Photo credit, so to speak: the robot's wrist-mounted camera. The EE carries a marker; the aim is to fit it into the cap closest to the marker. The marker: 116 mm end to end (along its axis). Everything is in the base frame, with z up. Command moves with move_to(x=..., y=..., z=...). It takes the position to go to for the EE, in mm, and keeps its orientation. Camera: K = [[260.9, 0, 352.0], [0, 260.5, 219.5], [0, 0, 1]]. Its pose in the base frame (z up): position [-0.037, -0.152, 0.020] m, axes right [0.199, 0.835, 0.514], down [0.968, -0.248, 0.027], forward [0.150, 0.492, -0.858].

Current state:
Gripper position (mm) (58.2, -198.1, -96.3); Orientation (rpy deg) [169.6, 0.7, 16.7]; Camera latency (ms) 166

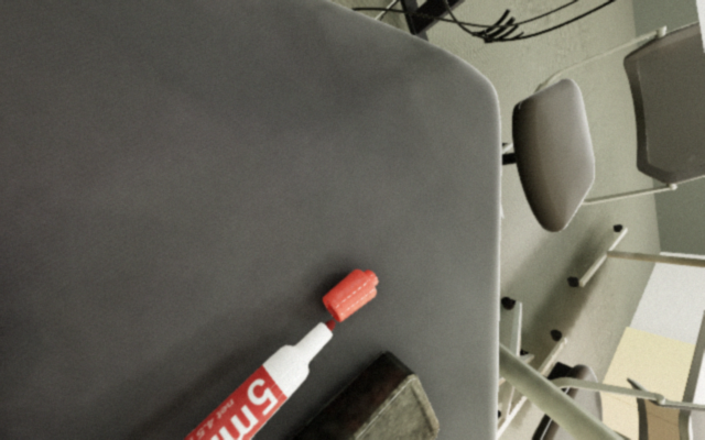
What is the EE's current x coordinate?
58.2 mm
